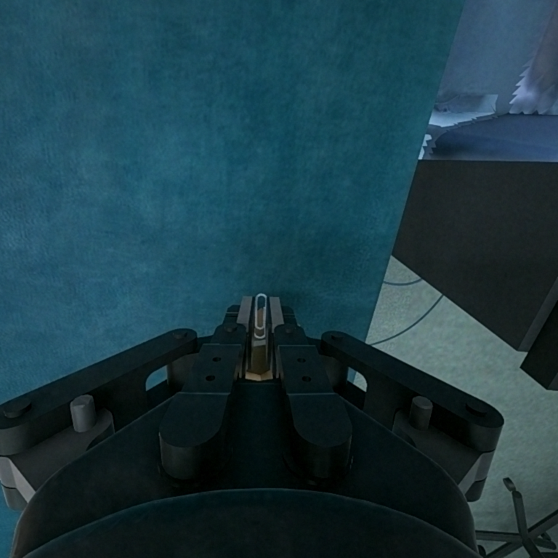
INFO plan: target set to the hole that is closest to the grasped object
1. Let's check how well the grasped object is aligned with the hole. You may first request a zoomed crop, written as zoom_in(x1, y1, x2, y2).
zoom_in(200, 280, 300, 380)
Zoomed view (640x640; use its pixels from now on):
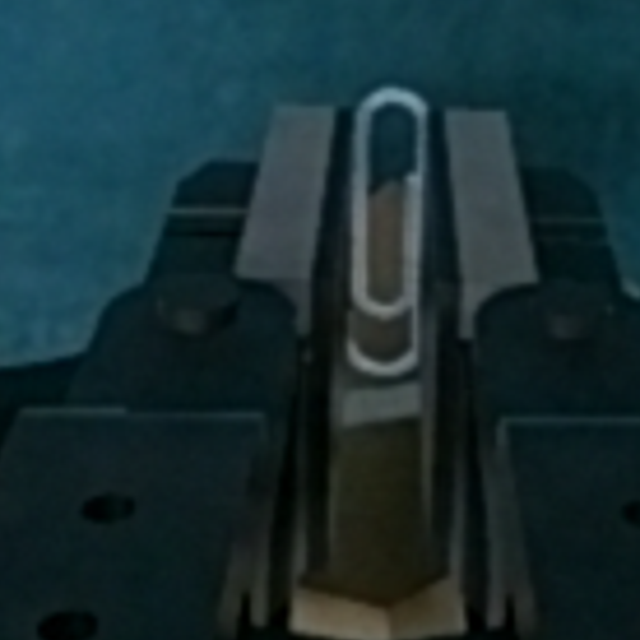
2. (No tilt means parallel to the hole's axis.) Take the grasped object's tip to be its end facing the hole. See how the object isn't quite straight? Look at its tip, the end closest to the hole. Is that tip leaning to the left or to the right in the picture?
Left
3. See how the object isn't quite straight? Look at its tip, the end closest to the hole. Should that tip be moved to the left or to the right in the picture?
Right
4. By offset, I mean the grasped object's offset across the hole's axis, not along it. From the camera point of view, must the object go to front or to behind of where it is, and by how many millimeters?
To front, 3.3 mm
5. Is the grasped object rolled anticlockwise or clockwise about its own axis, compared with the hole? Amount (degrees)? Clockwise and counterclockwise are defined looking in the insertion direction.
6.1° clockwise
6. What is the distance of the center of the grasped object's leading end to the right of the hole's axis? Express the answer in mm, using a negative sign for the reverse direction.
-0.2
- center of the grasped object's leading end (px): (381, 375)
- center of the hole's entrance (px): (389, 402)
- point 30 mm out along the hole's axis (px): (330, 98)
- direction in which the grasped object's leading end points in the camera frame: [-0.05, 0.93, 0.37]
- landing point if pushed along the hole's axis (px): (382, 382)
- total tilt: 10.7°
